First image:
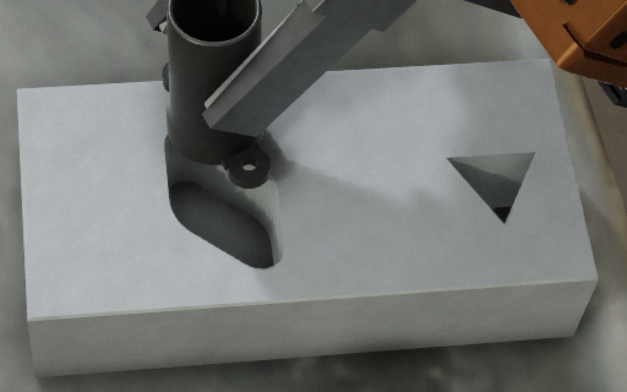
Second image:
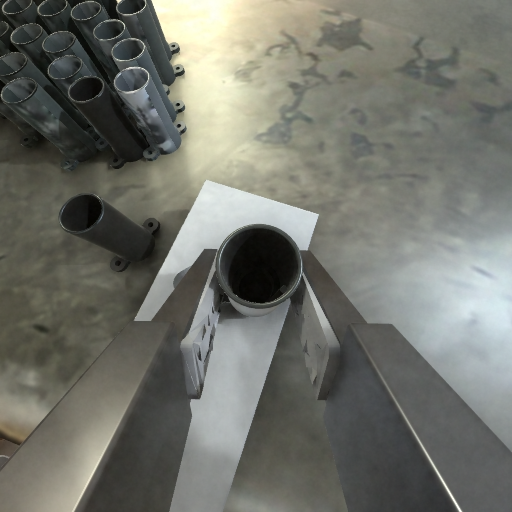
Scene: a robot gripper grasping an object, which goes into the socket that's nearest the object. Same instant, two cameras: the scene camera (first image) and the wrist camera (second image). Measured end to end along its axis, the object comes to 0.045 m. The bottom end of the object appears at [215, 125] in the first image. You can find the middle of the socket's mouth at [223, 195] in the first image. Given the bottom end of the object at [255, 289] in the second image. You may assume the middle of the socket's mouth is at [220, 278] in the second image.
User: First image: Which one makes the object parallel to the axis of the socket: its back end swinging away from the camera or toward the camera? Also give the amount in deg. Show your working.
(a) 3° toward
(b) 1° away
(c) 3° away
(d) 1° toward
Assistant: If it were straight, the object would be seen about 33° from end-on
It's seen about 36° from end-on
Its back end leans 36 - 33 = 3° away from the camera, so its leading end points toward the camera
Answer: a

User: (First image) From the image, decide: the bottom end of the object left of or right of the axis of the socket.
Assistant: Left

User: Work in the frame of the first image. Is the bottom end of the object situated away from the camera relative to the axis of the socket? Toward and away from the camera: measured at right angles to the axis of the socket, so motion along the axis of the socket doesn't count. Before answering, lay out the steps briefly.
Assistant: The first image: leading end at [215, 125], socket at [223, 195]
The second image: leading end at [255, 289], socket at [220, 278]
Let g be the gap along the axis, d the offset away from the first image's camera, and s the offset to the right in the first image
s ≈ -3.0 mm
In the first image it looks 17.0 mm out along the axis: 0.51 g + 0.86 d + 0.01 s = 17.0
In the second image it looks -14.8 mm out along the axis: 0.27 g - 0.94 d - 0.2 s = -14.8
Solving: g = 3.9 mm, d = 17.5 mm
Answer: Yes

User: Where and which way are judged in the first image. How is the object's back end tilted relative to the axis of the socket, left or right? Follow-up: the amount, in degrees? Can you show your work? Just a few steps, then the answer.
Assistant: Leading end at [215, 125]
30 mm back along its center line: [214, 49]
If it were straight, that would be at [219, 54]
The difference has a component of 5.1 px left
At about 4.35 px/mm, that's 5.1 / 4.35 = 1.2 mm
Its back end leans asin(1.2 / 30) = 2° that way, so its leading end points right
Answer: Left, 2°
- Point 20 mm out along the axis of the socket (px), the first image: [226, 151]
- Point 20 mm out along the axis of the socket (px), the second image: [209, 268]
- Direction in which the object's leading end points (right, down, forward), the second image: [-0.03, 0.29, 0.96]
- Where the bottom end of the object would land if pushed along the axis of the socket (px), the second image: [255, 290]
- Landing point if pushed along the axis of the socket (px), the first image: [215, 133]

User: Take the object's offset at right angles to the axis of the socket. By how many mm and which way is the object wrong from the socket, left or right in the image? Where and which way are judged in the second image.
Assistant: 16.8 mm right

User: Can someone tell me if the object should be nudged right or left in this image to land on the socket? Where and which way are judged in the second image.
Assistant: It should be nudged left.
